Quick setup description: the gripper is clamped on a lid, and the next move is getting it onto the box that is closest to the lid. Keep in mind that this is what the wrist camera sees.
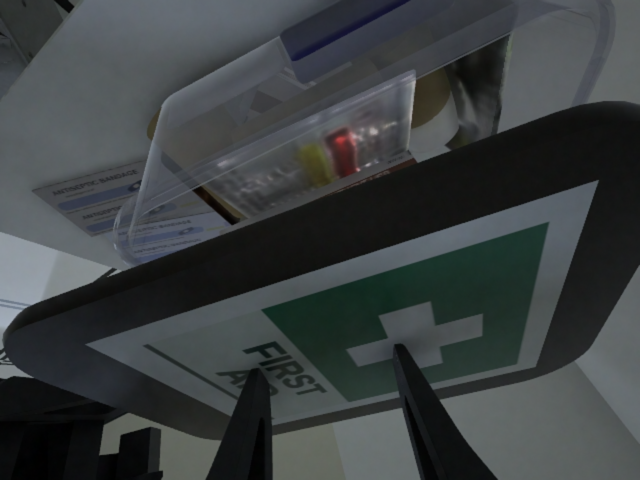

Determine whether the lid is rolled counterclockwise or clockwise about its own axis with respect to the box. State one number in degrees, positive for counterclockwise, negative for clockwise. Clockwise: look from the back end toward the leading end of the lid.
-1
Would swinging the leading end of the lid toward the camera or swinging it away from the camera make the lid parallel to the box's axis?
toward
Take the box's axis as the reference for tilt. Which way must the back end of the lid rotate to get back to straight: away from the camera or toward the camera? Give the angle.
Away from the camera, 13°
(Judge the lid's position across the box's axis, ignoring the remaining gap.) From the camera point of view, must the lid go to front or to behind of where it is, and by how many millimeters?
To front, 1.3 mm
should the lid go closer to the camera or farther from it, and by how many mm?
closer to the camera, 1.3 mm
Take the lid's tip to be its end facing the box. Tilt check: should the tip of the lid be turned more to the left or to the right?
left
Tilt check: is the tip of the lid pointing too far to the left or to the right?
right
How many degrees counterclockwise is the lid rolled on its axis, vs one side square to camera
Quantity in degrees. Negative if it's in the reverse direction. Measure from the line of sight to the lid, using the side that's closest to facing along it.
14
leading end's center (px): (338, 347)
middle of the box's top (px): (368, 230)
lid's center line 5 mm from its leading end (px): (340, 360)
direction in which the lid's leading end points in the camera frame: [-0.08, -0.67, 0.74]
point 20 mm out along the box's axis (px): (385, 266)
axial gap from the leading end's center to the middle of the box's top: 44.2 mm
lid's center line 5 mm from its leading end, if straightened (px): (342, 360)
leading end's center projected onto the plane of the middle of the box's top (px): (310, 254)
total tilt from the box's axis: 14 degrees
